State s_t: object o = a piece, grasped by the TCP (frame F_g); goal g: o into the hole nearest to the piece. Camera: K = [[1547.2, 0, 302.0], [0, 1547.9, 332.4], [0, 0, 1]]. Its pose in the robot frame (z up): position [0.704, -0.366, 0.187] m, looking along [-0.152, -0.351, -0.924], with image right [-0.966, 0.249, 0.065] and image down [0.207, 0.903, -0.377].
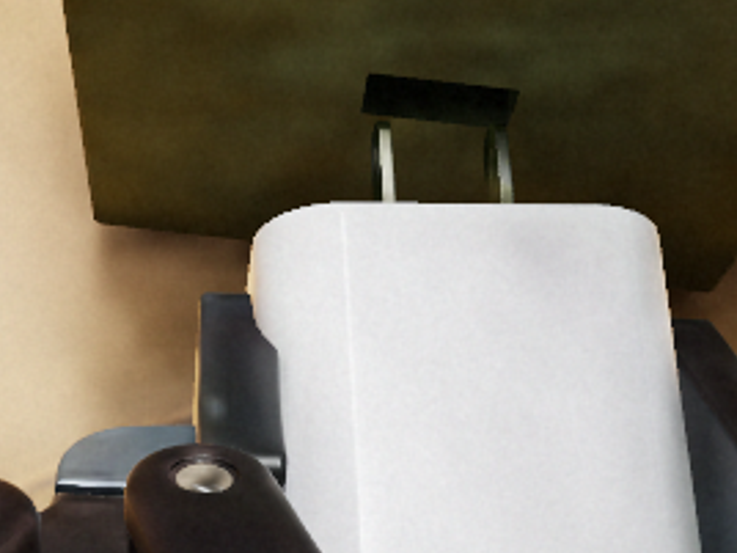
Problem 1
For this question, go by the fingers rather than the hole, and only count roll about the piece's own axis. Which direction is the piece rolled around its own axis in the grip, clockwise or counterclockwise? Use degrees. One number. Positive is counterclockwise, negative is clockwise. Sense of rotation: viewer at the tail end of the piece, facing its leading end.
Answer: 1

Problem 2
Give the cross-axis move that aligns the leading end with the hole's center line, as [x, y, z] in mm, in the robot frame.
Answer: [0.3, -0.1, 3.1]

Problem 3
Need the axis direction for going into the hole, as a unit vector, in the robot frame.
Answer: [-0.34, -0.94, 0.00]

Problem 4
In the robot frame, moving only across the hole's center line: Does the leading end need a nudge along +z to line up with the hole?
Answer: yes

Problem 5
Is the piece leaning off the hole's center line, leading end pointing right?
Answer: no

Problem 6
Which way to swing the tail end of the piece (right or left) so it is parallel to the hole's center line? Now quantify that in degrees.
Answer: left, 7 degrees

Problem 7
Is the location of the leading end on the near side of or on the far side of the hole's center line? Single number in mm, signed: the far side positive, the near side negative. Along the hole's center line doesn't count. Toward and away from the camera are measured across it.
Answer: 3.2

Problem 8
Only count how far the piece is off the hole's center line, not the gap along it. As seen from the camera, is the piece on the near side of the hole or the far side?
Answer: far
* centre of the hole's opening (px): (438, 102)
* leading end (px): (437, 129)
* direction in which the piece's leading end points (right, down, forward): [-0.03, -0.92, 0.39]
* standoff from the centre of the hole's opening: 1.5 mm
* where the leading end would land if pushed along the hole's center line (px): (437, 117)
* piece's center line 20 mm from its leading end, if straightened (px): (425, 294)
